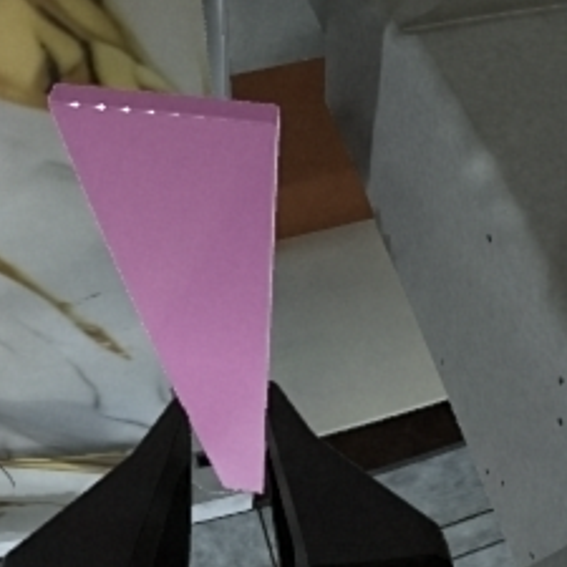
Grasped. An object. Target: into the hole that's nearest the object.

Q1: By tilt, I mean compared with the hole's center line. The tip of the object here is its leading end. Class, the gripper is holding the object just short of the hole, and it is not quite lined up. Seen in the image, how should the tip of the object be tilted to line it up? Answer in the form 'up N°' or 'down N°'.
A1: up 5°

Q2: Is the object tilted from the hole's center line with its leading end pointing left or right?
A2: Right

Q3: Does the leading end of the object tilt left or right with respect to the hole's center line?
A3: Right

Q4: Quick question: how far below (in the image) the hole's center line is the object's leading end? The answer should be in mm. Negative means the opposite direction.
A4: 18

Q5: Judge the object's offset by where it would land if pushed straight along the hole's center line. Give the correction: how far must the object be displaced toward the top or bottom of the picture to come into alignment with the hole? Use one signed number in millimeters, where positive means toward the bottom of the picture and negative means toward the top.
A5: -18 mm

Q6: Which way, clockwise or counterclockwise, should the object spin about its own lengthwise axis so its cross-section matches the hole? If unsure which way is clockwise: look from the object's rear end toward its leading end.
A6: Counterclockwise

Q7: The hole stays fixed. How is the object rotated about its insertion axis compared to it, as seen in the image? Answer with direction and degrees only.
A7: clockwise 21 degrees

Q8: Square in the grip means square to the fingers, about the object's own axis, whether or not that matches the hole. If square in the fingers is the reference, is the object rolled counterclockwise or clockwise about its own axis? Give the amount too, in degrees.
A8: 12° clockwise

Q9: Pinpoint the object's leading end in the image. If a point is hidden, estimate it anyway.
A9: (243, 488)

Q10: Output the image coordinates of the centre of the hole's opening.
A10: (219, 455)

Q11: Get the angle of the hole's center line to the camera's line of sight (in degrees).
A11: 4

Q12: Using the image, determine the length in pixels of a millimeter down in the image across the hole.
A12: 1.8

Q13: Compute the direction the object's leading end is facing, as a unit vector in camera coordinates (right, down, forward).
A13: [-0.04, 0.49, 0.87]

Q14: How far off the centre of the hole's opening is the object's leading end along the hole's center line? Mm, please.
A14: Can't tell exactly when looking along the axis: probably 10 to 50 mm. A side view would settle it.

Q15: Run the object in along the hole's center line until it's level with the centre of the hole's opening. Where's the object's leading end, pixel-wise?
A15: (242, 489)

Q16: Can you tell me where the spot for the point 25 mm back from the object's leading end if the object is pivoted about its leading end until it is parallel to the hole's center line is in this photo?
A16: (243, 487)
